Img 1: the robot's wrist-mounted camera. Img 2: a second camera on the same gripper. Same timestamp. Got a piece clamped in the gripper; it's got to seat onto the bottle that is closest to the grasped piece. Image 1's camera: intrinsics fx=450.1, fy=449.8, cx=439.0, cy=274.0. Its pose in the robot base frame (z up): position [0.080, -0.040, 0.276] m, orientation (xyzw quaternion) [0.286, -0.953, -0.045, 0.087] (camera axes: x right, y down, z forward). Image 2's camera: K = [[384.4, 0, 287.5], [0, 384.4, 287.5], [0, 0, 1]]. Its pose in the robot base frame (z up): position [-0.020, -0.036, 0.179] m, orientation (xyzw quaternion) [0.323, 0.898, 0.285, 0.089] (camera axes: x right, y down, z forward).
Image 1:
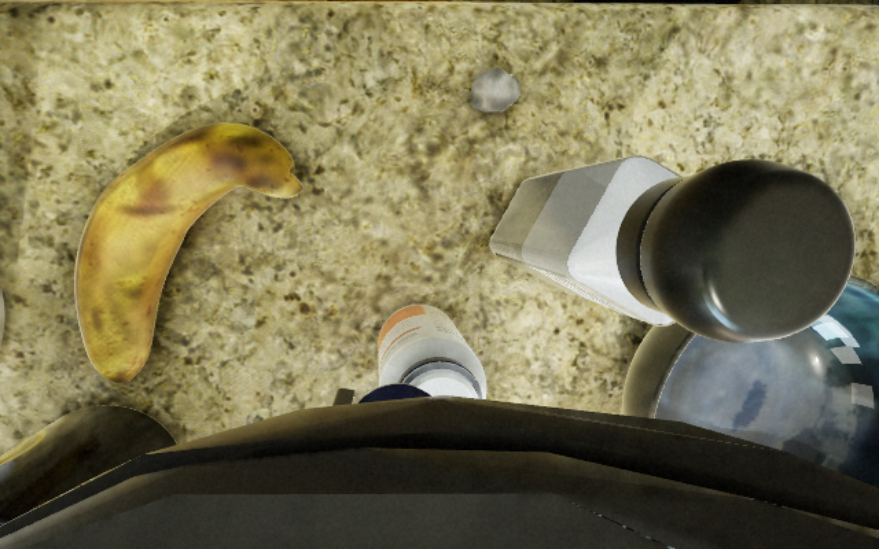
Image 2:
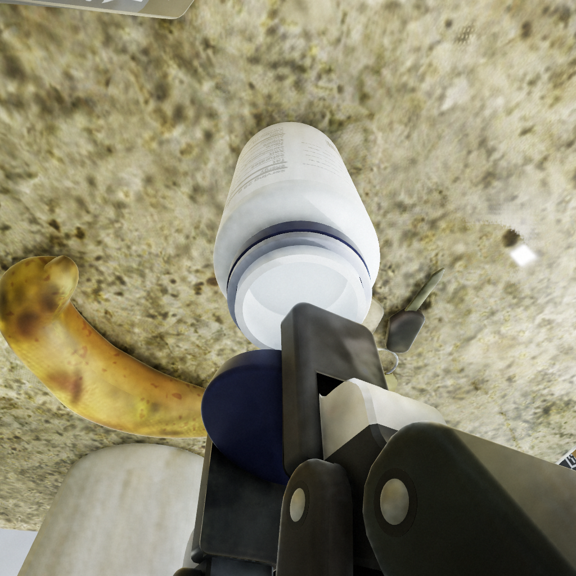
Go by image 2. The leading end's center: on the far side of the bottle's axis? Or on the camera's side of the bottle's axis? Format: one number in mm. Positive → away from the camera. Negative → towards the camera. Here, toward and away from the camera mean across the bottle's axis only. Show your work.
Image 2: leading end at (284, 412), bottle at (300, 311)
Image 1: leading end at (396, 436), bottle at (440, 411)
Let g be the gap along the axis, d the offset away from image 2's camera, and s the offset to the right in image 2
s ≈ -5.2 mm
In image 2 it looks 24.2 mm out along the axis: 0.62 g + 0.78 d + 0.03 s = 24.2
In image 1 it looks -18.4 mm across the axis (right is positive): -1.0 d + 0.03 s = -18.4
Solving: g = 16.3 mm, d = 18.2 mm
So: 18.2

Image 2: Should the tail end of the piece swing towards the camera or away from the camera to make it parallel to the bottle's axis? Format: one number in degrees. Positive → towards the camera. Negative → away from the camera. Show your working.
Leading end at (284, 412)
10 mm back along its center line: (272, 446)
If it were straight, that would be at (284, 450)
The difference has a component of 2.8 px towards the camera
At about 2.63 px/mm, that's 2.8 / 2.63 = 1.1 mm
Its tail end leans asin(1.1 / 10) = 6° that way, so its leading end points away from the camera
So: -6

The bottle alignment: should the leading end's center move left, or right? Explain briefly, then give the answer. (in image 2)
Leading end at (284, 412), bottle at (300, 311)
Gap along the axis ≈ 16.4 mm
Pushed straight on, it lands at (283, 363)
Its miss has a component of 19.6 px left
Scale that way ≈ 3.77 px/mm
Offset = 19.6 / 3.77 = 5.2 mm
So: Right

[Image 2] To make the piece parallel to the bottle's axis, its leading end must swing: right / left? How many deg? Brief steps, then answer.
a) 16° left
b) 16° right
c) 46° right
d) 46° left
Leading end at (284, 412)
10 mm back along its center line: (272, 446)
If it were straight, that would be at (284, 450)
The difference has a component of 12.2 px left
At about 4.5 px/mm, that's 12.2 / 4.5 = 2.7 mm
Its tail end leans asin(2.7 / 10) = 16° that way, so its leading end points right
So: a

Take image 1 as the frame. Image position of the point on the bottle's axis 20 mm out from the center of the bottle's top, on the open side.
(448, 434)

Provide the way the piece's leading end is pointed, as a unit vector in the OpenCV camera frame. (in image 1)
[-0.15, 0.16, 0.98]

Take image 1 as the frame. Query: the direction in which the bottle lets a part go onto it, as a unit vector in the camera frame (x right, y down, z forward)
[-0.14, -0.13, 0.98]

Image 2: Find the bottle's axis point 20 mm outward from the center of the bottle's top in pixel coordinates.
(305, 370)

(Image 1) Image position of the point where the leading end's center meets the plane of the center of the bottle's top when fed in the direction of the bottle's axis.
(394, 416)
